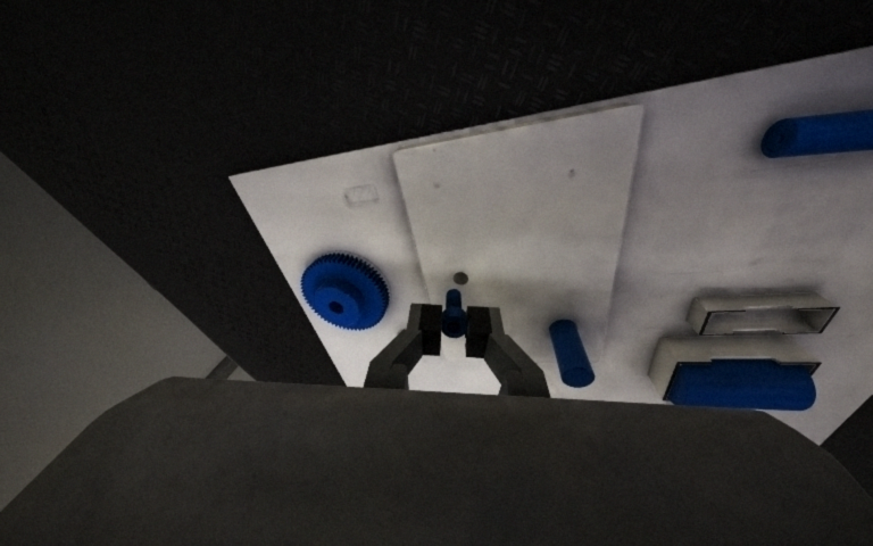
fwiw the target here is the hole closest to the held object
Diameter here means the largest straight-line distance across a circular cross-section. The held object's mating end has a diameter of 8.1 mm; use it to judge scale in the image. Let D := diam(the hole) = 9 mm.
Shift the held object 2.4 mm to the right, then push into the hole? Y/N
No. Swing the held object's rear end 6 deg to the left and 7 deg further from the camera, pivoting on its leading end. Then make that move, and slide it straight in.
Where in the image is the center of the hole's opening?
(460, 278)
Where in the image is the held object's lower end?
(453, 295)
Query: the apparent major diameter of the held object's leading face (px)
15 px
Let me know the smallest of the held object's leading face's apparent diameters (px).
13 px
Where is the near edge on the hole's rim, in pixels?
(461, 272)
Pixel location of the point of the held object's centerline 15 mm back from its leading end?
(453, 311)
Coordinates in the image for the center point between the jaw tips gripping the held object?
(454, 312)
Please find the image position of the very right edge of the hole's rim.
(468, 280)
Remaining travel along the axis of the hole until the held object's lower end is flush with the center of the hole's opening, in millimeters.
16.4 mm
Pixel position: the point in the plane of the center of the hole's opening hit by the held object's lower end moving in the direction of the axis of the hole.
(456, 278)
